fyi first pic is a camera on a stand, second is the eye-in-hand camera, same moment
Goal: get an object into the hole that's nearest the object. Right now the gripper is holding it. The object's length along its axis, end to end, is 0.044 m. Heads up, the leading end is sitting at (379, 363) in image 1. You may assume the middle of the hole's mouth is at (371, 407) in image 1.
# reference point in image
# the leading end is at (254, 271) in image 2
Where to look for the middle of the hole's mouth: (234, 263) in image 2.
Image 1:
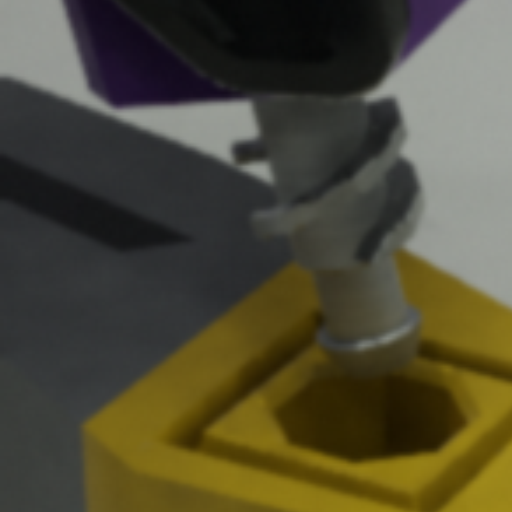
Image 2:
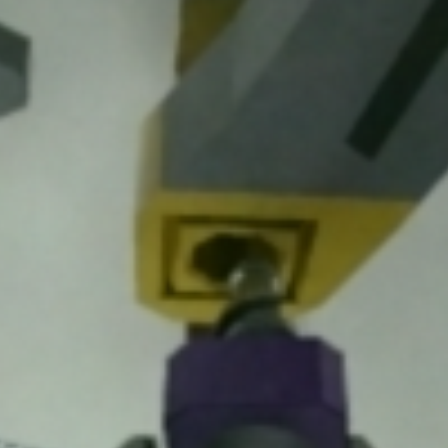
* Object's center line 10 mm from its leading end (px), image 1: (342, 227)
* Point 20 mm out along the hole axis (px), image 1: (368, 134)
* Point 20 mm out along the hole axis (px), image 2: (235, 391)
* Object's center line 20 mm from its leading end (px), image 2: (256, 378)
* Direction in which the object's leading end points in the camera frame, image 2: [-0.03, -0.68, 0.73]
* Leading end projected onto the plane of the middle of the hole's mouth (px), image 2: (254, 260)
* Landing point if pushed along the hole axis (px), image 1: (379, 387)
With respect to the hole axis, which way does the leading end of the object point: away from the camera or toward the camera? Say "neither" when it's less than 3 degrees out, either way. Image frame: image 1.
Toward
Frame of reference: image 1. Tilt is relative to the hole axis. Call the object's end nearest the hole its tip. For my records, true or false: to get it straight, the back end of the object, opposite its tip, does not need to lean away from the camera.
True
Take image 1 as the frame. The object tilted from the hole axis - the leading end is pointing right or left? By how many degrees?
13 degrees right
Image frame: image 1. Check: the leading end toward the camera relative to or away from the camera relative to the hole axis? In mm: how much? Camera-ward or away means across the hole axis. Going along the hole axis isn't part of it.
2.7 mm away
